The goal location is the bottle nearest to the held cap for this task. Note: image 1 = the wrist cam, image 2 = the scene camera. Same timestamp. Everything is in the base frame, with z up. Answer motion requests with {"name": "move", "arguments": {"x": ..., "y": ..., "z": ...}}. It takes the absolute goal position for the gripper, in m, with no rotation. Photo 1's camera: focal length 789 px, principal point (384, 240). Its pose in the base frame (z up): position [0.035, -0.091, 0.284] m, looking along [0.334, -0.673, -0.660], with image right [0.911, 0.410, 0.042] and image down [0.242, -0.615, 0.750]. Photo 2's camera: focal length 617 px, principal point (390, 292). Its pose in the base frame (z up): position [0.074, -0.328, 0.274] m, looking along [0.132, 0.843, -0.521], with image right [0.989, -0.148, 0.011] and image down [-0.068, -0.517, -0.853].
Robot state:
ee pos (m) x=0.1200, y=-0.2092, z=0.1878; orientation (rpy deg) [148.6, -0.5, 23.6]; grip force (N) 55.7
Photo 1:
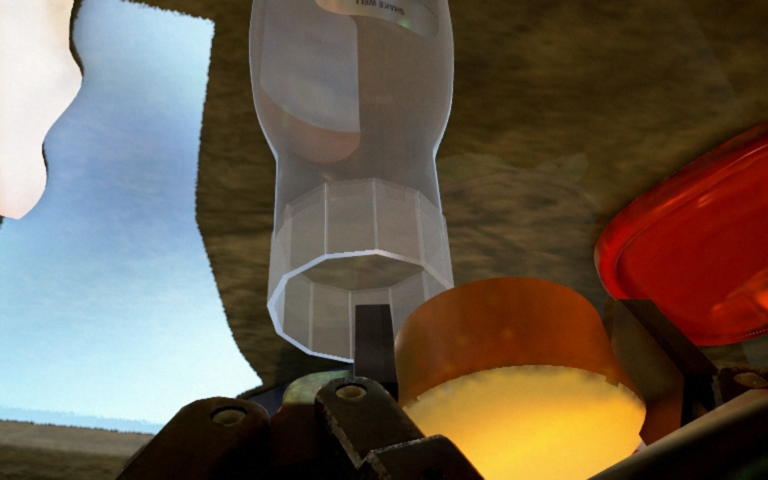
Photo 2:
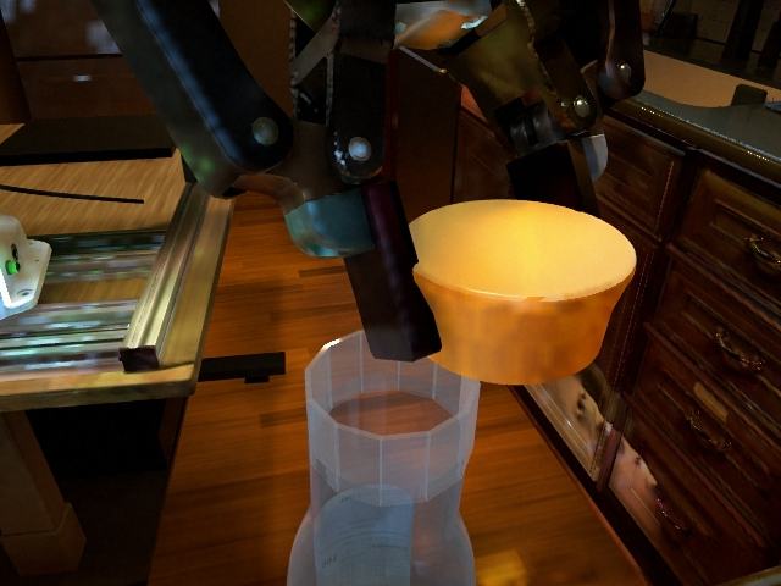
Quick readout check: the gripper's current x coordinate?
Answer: 0.1200 m
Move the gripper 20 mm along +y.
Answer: {"name": "move", "arguments": {"x": 0.1200, "y": -0.1892, "z": 0.1878}}
